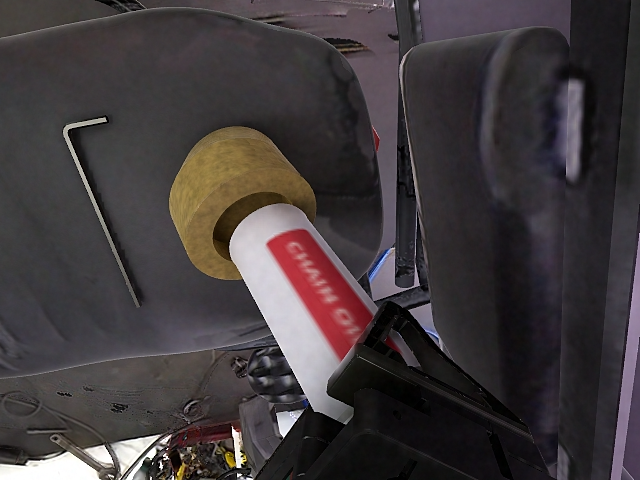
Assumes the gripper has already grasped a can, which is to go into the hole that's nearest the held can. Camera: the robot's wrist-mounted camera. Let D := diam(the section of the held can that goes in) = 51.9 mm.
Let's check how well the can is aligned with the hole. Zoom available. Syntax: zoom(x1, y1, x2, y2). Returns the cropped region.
zoom(130, 100, 390, 360)
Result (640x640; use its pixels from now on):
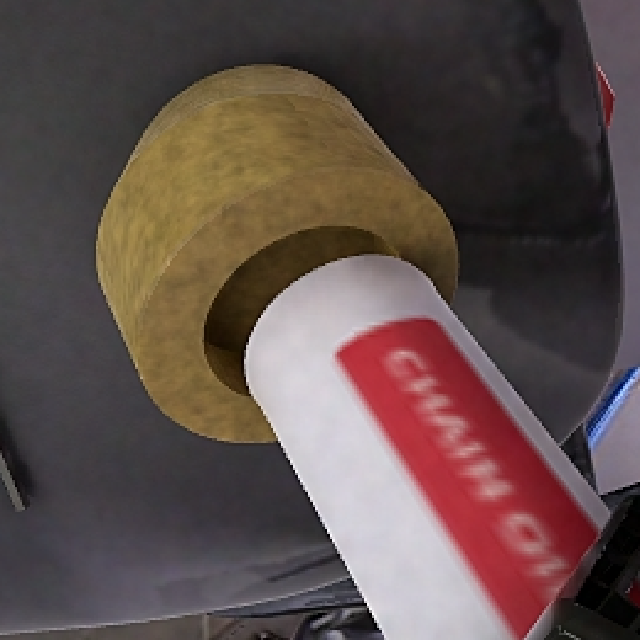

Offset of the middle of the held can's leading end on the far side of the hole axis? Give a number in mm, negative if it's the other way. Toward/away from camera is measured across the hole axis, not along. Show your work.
Leading end at (343, 339), hole at (310, 318)
Gap along the axis ≈ 3.5 mm
Pushed straight in, it lands at (338, 331)
Its miss has a component of 26.1 px to the far side
Scale that way ≈ 2.84 px/mm
Offset = 26.1 / 2.84 = 9.2 mm
Answer: 9.2

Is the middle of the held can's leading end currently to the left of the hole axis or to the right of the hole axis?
Right
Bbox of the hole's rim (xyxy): [203, 225, 407, 400]
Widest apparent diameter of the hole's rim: 220 px
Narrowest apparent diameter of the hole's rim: 155 px
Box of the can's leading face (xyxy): [242, 253, 435, 417]
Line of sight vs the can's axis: 48 degrees
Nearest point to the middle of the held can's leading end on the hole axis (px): (316, 326)
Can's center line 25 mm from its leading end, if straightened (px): (387, 406)
